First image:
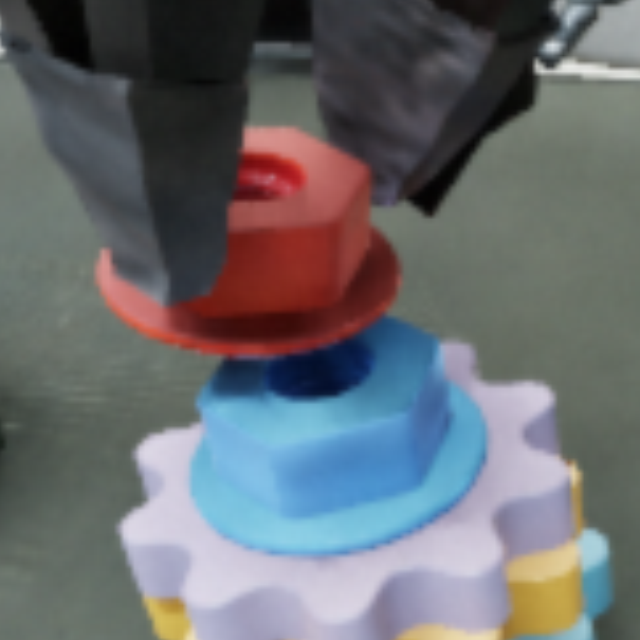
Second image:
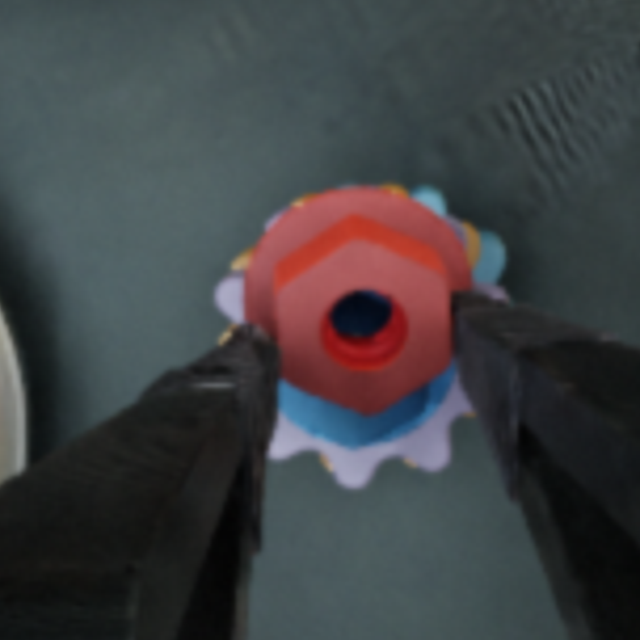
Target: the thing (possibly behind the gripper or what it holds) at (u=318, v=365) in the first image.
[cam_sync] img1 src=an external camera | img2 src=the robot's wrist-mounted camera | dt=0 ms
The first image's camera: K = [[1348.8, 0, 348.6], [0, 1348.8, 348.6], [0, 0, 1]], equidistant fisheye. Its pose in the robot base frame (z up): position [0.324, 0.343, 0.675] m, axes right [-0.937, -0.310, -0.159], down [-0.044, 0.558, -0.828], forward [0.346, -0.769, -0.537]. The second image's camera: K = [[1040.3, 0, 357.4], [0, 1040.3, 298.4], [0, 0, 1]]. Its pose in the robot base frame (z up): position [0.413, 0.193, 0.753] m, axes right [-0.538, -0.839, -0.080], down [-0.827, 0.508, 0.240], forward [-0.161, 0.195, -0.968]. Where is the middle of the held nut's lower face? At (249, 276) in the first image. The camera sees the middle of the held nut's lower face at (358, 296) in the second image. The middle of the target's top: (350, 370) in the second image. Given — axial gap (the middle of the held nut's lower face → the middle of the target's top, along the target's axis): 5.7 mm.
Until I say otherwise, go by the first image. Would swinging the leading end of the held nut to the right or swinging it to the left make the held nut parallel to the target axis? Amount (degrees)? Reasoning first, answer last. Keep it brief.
Leading end at (249, 276)
10 mm back along its center line: (250, 198)
If it were straight, that would be at (231, 199)
The difference has a component of 18.2 px to the right
At about 9.02 px/mm, that's 18.2 / 9.02 = 2.0 mm
Its tail end leans asin(2.0 / 10) = 12° that way, so its leading end points to the left
So: right, 12°

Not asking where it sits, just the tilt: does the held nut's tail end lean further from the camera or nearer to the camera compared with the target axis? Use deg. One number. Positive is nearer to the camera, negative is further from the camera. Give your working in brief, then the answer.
Leading end at (249, 276)
10 mm back along its center line: (250, 198)
If it were straight, that would be at (231, 199)
The difference has a component of 1.9 px nearer to the camera
At about 3.85 px/mm, that's 1.9 / 3.85 = 0.5 mm
Its tail end leans asin(0.5 / 10) = 3° that way, so its leading end points further from the camera
So: 3

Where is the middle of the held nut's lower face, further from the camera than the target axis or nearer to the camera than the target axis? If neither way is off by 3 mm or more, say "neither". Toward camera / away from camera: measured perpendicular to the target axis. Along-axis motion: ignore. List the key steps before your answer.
The first image: leading end at (249, 276), target at (318, 365)
The second image: leading end at (358, 296), target at (350, 370)
Let g be the gap along the axis, d the offset away from the first image's camera, and s the offset to the right in the first image
s ≈ -5.4 mm
In the first image it looks 11.7 mm out along the axis: 0.84 g + 0.54 d + 0.01 s = 11.7
In the second image it looks -11.1 mm out along the axis: 0.32 g - 0.92 d + 0.25 s = -11.1
Solving: g = 5.9 mm, d = 12.6 mm
So: further

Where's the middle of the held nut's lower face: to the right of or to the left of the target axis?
left
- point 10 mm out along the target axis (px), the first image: (302, 287)
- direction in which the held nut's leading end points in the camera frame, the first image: [-0.05, 0.83, 0.56]
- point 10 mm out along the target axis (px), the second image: (344, 391)
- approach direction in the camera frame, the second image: [0.08, -0.24, 0.97]
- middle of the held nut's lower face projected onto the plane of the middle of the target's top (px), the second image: (361, 287)
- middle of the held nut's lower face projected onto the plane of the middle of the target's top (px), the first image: (259, 318)
